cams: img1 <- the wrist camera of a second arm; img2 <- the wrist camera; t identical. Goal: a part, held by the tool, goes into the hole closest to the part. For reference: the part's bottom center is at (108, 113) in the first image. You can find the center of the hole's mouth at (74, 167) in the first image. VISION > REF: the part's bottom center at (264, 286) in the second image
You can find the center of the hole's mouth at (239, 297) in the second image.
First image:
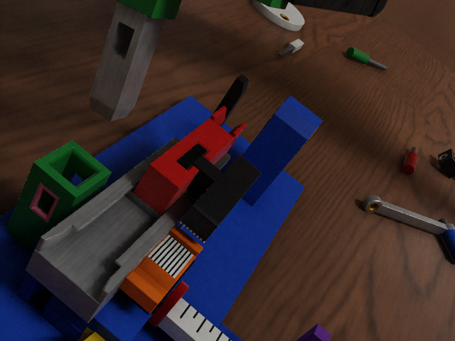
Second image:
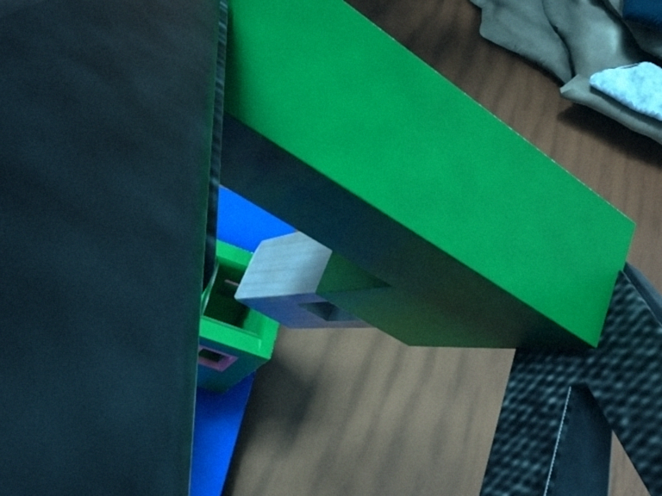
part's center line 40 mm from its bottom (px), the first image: (137, 23)
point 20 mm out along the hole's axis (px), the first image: (89, 135)
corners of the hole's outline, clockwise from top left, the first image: (47, 162), (72, 148), (99, 171), (76, 186)
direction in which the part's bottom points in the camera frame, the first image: [-0.38, 0.84, 0.39]
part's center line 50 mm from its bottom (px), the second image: (396, 269)
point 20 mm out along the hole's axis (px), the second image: (261, 272)
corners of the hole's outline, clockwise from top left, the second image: (218, 257), (277, 279), (260, 337), (199, 316)
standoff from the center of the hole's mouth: 30 mm
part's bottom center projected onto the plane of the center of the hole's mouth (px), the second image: (230, 321)
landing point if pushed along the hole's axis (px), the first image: (84, 161)
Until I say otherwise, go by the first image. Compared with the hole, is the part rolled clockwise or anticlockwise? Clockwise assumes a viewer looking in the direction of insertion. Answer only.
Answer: clockwise
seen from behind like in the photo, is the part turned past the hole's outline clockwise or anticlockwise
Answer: clockwise
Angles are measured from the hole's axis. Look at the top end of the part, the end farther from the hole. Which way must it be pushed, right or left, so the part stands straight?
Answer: Right
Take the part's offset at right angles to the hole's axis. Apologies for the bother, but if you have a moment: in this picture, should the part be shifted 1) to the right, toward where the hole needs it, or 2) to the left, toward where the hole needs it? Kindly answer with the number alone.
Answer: 2
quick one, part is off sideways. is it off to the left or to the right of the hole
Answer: to the right
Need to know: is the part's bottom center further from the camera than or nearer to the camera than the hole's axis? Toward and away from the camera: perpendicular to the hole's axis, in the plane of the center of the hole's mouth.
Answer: further
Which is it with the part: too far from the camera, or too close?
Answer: Too far from the camera, 6 mm.
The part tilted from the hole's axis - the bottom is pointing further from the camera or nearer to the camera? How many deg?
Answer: nearer, 14.4°
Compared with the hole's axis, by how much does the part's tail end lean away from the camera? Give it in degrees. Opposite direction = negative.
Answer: 14.4
